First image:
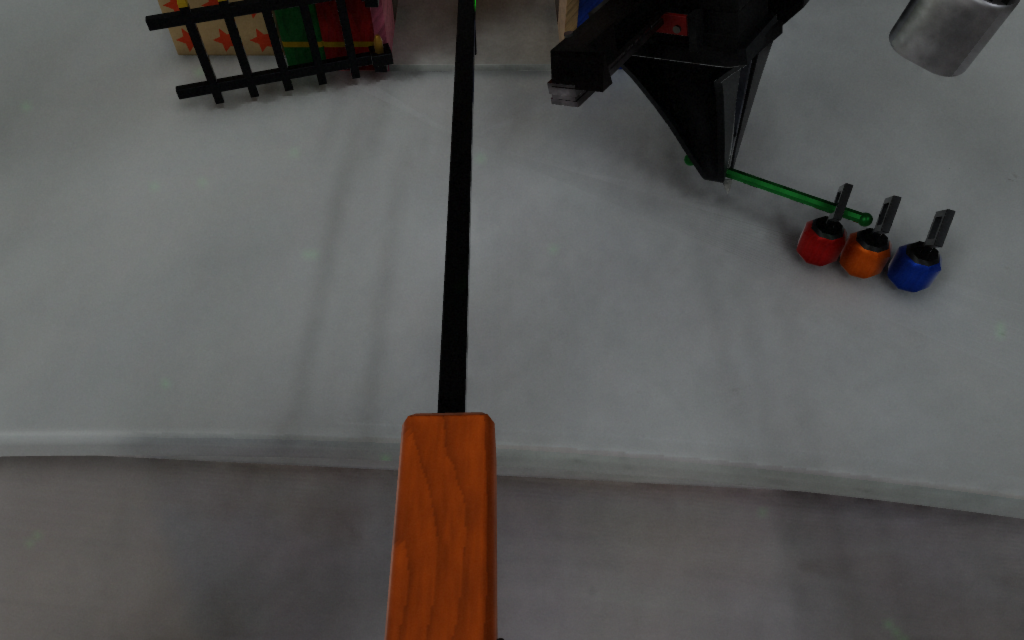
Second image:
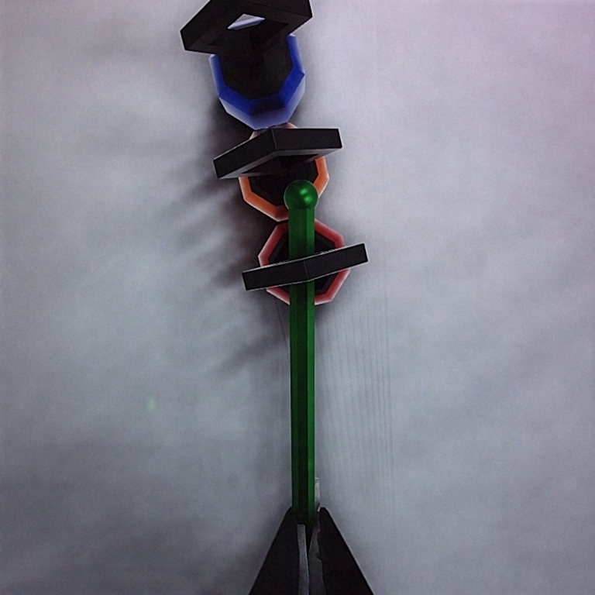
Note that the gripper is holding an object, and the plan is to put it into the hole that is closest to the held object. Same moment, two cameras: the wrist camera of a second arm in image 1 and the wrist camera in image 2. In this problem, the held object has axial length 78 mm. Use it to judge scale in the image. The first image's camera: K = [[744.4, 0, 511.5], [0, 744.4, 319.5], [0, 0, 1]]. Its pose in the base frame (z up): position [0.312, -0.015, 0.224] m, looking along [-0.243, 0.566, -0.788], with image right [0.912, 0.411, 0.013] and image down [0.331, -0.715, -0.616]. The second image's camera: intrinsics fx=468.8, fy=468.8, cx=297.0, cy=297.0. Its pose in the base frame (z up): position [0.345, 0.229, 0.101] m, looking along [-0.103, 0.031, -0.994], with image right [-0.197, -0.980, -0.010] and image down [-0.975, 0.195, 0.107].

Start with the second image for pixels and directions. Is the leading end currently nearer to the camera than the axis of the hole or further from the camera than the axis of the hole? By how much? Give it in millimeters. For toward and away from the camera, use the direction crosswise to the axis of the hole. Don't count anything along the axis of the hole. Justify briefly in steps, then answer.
The second image: leading end at (301, 179), hole at (279, 163)
The first image: leading end at (872, 222), hole at (882, 214)
Let g be the gap along the axis, d the offset away from the second image's camera, and s the offset to the right in the second image
s ≈ 2.6 mm
In the second image it looks 3.1 mm out along the axis: 0.98 g + 0.18 d = 3.1
In the first image it looks 3.7 mm across the axis (down is positive): 0.79 d + 0.62 s = 3.7
Solving: g = 2.7 mm, d = 2.6 mm
Answer: 2.6 mm further

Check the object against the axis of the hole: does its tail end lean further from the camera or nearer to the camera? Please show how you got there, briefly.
If it were straight, the object would be seen about 82° from end-on
It's seen about 87° from end-on
Its tail end leans 87 - 82 = 5° further from the camera, so its leading end points nearer to the camera
Answer: further

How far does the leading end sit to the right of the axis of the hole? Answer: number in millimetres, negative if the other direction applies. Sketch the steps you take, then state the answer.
Leading end at (301, 179), hole at (279, 163)
Gap along the axis ≈ 2.6 mm
Pushed straight in, it lands at (297, 162)
Its miss has a component of 17.0 px to the right
Scale that way ≈ 6.65 px/mm
Offset = 17.0 / 6.65 = 2.6 mm
Answer: +2.6

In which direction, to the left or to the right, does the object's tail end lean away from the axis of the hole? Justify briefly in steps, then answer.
Leading end at (301, 179)
50 mm back along its center line: (303, 474)
If it were straight, that would be at (372, 480)
The difference has a component of 67.1 px to the left
At about 5.88 px/mm, that's 67.1 / 5.88 = 11.4 mm
Its tail end leans asin(11.4 / 50) = 13° that way, so its leading end points to the right
Answer: left
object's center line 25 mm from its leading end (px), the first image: (807, 199)
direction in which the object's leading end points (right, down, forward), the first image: [0.82, 0.40, -0.41]
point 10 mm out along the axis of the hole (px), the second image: (295, 229)
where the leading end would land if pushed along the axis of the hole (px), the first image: (879, 223)

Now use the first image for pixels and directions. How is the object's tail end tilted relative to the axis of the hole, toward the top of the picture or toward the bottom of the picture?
up
